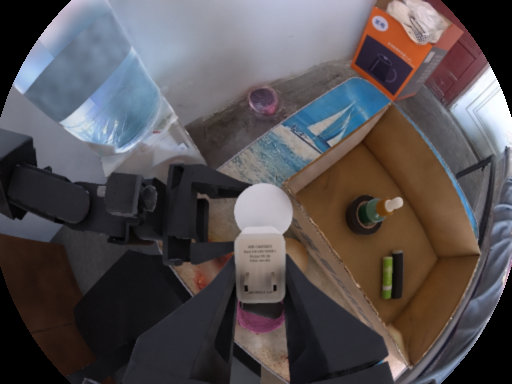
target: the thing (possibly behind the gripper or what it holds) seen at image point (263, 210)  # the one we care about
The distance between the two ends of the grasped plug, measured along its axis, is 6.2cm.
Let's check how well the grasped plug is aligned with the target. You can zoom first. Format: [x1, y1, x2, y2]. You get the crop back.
[160, 170, 360, 370]
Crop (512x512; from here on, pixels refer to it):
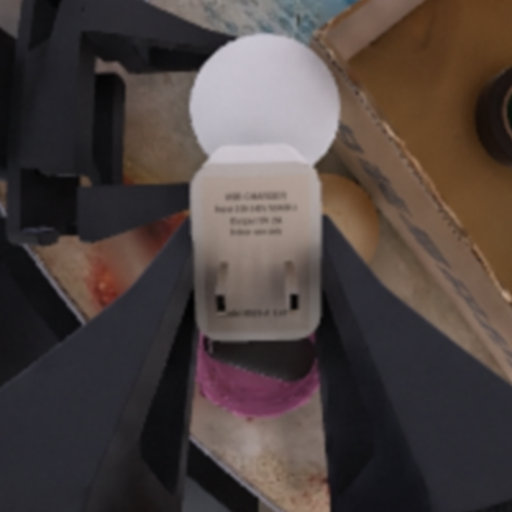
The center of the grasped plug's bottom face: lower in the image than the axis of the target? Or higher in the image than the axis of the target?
Lower
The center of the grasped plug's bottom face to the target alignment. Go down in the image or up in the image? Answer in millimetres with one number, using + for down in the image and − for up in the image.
-34.0
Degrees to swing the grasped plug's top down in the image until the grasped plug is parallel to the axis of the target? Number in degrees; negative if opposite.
-9
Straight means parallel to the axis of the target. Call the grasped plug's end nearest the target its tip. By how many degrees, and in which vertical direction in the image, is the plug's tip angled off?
9° up
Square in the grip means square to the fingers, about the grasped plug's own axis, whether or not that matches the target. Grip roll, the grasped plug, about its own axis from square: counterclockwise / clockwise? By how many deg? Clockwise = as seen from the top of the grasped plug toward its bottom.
Counterclockwise, 1 degree
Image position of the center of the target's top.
(265, 104)
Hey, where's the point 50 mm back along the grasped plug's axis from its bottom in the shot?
(256, 261)
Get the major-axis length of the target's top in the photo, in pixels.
150 px
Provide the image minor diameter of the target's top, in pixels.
145 px
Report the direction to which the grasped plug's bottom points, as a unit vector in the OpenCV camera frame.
[0.02, 0.11, 0.99]
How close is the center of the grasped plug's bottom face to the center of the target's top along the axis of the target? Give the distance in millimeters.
Can't tell exactly from nearly end-on: probably 4 to 21 mm. A side view would help.
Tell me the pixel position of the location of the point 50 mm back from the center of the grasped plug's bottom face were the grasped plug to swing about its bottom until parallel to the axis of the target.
(255, 220)
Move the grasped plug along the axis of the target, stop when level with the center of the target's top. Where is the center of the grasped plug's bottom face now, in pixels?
(256, 207)
